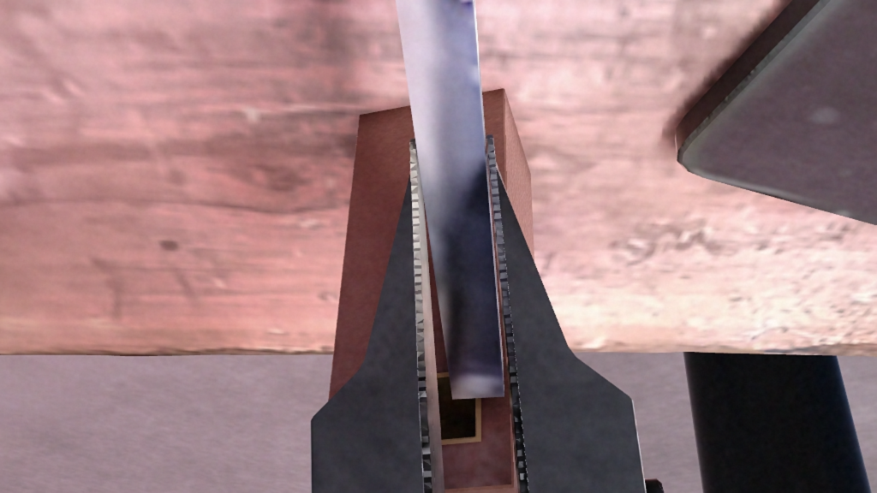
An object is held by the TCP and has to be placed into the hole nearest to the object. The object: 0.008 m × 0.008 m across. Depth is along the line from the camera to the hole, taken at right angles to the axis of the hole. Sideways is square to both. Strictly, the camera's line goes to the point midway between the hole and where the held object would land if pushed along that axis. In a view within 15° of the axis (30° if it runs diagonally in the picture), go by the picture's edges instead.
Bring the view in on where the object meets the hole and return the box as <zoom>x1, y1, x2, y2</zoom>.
<zoom>320, 230, 580, 490</zoom>
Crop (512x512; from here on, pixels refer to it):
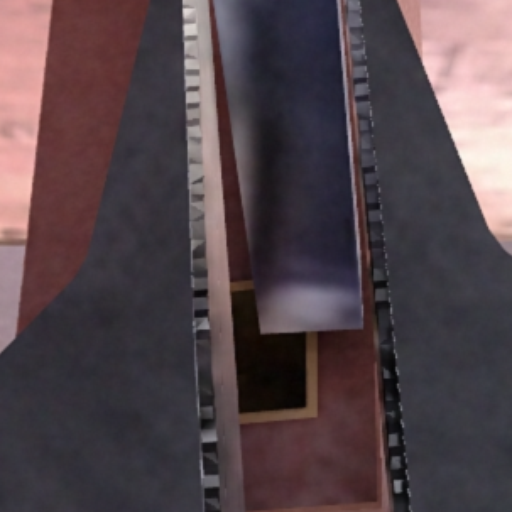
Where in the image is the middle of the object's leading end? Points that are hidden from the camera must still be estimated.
[311, 291]
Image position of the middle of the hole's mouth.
[241, 350]
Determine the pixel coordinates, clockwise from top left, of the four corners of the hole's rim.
[180, 297], [306, 283], [306, 407], [174, 419]
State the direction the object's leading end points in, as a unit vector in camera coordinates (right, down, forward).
[0.10, 0.74, 0.67]
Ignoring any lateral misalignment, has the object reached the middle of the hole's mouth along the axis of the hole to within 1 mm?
no
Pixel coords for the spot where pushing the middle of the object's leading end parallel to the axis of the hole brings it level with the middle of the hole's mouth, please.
[333, 333]
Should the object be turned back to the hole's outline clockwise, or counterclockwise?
clockwise
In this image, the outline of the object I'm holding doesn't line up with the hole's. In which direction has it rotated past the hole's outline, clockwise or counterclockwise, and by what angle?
Counterclockwise, 3°.
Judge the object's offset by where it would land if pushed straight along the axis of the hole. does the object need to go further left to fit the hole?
yes
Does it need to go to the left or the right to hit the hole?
left
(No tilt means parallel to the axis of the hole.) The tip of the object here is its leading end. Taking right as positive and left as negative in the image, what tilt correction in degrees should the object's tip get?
14°
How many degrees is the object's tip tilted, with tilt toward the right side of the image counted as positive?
-14°
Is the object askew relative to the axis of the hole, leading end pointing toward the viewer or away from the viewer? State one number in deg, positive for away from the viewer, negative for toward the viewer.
-6
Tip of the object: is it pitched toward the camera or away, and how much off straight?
Toward, 6°
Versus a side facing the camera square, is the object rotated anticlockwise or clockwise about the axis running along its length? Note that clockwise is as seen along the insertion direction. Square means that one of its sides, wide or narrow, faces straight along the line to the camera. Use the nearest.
clockwise
